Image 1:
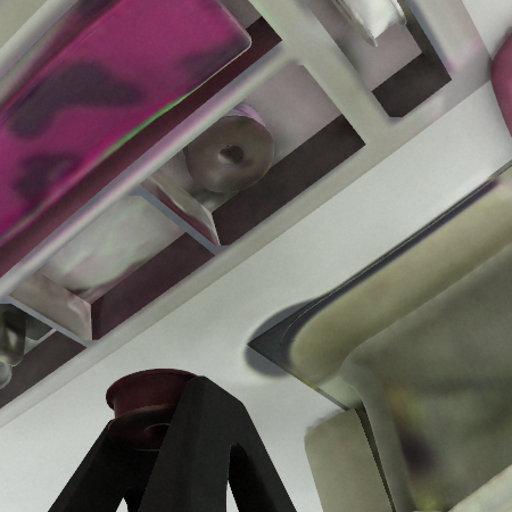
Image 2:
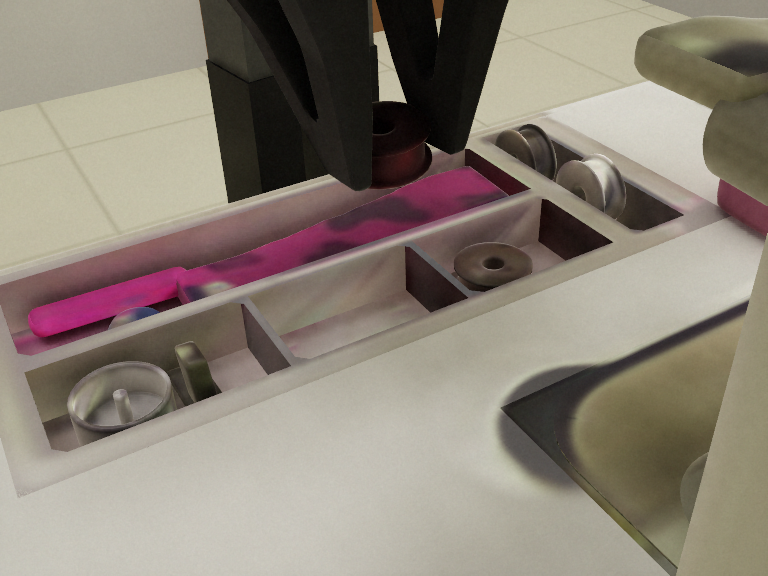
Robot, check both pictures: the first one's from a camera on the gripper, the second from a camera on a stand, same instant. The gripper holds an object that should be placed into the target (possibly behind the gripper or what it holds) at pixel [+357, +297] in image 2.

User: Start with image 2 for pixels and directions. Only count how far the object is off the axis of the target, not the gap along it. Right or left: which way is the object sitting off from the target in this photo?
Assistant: right
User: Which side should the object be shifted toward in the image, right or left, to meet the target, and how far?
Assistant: Left, 7.4 mm
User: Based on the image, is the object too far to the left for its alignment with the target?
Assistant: No
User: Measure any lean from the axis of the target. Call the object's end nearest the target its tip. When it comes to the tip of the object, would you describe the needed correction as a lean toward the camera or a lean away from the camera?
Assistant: Toward
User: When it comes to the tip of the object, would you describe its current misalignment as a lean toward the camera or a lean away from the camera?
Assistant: Away
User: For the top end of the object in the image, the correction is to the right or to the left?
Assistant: right
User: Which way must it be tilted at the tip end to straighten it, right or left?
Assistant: left
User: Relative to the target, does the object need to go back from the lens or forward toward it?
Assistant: Back from the lens, 1.4 mm.
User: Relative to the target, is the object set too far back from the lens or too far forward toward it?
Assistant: Too far forward toward the lens, 1.4 mm.
